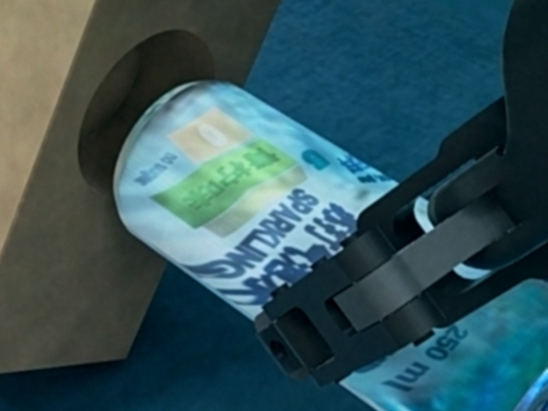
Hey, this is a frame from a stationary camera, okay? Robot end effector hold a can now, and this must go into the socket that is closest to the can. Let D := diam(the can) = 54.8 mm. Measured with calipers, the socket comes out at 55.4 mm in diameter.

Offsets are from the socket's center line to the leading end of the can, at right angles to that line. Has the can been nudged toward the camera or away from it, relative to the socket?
Away from it
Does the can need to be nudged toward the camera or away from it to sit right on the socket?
Toward it
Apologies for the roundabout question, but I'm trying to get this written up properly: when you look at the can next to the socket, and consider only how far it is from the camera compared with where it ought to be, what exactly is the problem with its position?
It's too far from the camera
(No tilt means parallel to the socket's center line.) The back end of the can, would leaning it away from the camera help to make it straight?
No
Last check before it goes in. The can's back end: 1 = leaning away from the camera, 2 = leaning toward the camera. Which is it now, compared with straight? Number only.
1
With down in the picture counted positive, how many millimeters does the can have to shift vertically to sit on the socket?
-5.5 mm
